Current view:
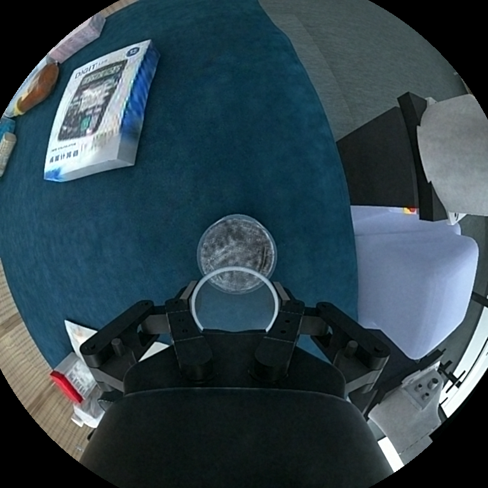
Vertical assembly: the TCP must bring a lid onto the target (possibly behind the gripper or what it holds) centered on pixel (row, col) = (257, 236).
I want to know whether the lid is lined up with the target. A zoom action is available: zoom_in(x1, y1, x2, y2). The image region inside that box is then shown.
zoom_in(140, 210, 350, 420)
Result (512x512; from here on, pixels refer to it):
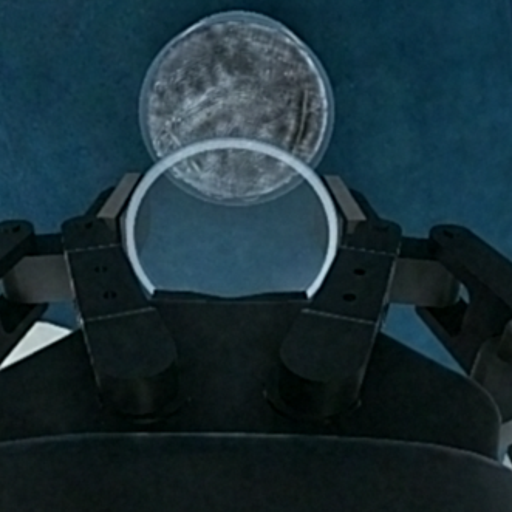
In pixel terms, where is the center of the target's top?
x=236, y=117
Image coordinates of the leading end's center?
x=231, y=232
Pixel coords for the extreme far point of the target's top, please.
x=230, y=207
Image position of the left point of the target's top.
x=137, y=110
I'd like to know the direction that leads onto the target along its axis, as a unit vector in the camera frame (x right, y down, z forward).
[-0.02, -0.19, 0.98]
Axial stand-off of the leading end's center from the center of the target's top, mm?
11 mm
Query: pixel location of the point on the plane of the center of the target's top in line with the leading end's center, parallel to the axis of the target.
x=232, y=214
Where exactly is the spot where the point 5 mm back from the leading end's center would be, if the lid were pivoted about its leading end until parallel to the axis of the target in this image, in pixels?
x=231, y=240
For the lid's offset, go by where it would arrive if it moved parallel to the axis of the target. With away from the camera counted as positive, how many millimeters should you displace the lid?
-32 mm
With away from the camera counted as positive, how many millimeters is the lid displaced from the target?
32 mm
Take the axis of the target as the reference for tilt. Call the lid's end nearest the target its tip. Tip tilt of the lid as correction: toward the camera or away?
As correction, the tip should be tilted 5° toward the camera.
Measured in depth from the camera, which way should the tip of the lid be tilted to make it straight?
Toward the camera
